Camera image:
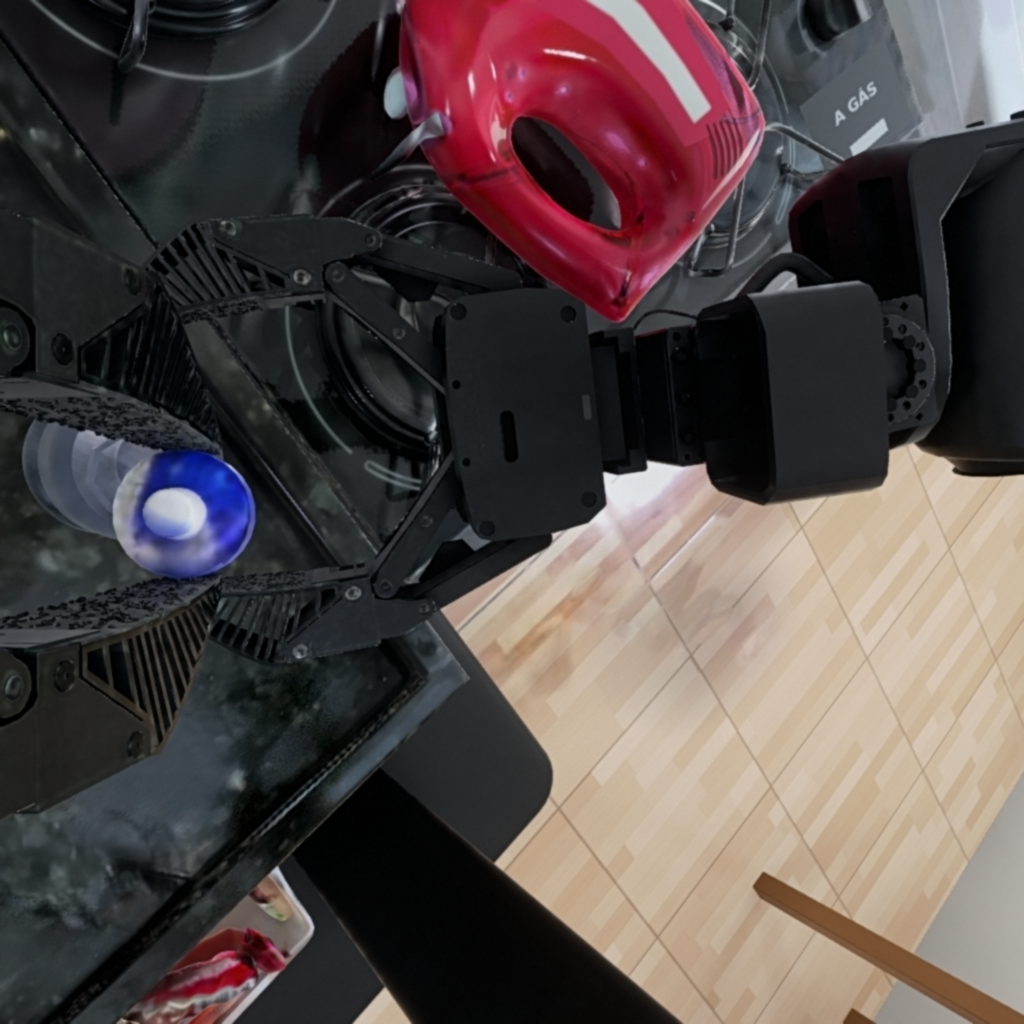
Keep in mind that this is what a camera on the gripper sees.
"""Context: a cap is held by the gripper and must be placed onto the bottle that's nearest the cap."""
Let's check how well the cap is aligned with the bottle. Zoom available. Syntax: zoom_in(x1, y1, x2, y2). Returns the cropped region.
zoom_in(50, 410, 320, 680)
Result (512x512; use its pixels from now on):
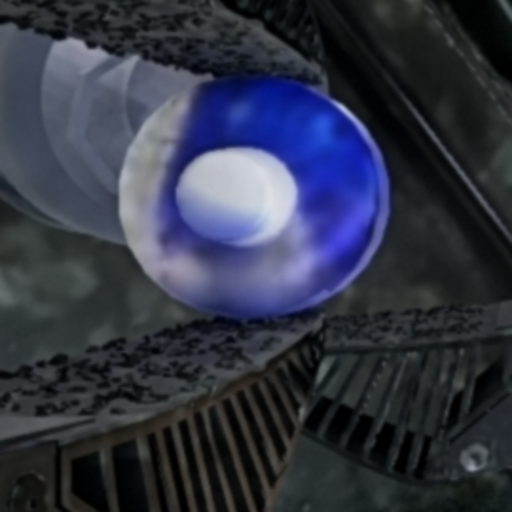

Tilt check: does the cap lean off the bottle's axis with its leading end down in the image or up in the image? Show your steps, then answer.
Leading end at [269, 197]
30 mm back along its center line: [225, 195]
If it were straight, that would be at [320, 214]
The difference has a component of 21.2 px up in the image
At about 8.89 px/mm, that's 21.2 / 8.89 = 2.4 mm
Its tail end leans asin(2.4 / 30) = 5° that way, so its leading end points down in the image
Answer: down

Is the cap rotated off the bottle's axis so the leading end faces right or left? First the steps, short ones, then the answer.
Leading end at [269, 197]
30 mm back along its center line: [225, 195]
If it were straight, that would be at [320, 214]
The difference has a component of 91.7 px left
At about 9.4 px/mm, that's 91.7 / 9.4 = 9.8 mm
Its tail end leans asin(9.8 / 30) = 19° that way, so its leading end points right
Answer: right

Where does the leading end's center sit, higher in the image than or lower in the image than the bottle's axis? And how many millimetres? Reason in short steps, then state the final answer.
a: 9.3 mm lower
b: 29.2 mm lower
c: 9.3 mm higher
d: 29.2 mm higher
Leading end at [269, 197], bottle at [167, 121]
Gap along the axis ≈ 32.7 mm
Pushed straight on, it lands at [227, 183]
Its miss has a component of 63.5 px down in the image
Scale that way ≈ 6.85 px/mm
Offset = 63.5 / 6.85 = 9.3 mm
Answer: a

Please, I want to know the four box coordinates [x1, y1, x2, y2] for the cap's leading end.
[146, 82, 389, 312]

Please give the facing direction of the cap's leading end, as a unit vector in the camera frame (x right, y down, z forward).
[-0.21, 0.01, 0.98]
